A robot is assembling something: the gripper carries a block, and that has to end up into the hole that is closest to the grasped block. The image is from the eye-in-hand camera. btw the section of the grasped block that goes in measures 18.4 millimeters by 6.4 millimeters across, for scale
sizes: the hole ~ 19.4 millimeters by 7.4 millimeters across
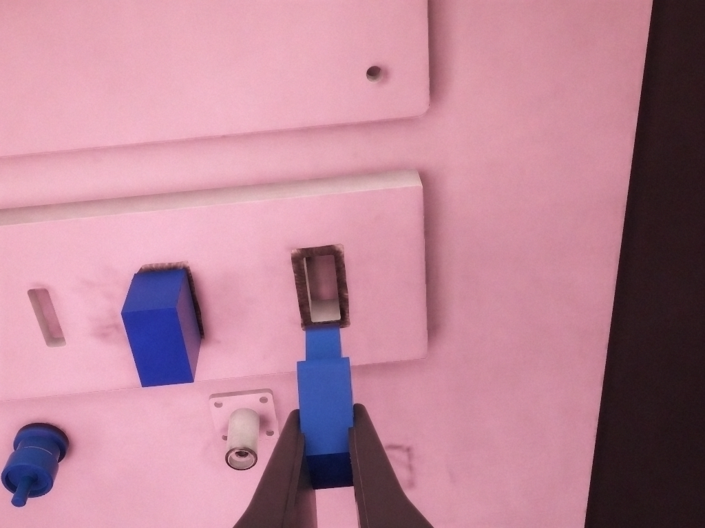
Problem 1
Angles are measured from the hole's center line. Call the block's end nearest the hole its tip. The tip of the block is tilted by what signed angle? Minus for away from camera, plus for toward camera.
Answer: +7°
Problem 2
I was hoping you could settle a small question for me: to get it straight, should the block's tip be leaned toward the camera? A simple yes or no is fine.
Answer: No
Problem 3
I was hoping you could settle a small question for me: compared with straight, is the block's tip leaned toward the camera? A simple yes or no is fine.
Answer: Yes
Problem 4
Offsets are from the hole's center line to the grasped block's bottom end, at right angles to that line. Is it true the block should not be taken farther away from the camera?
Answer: No
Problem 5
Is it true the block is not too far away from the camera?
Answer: Yes
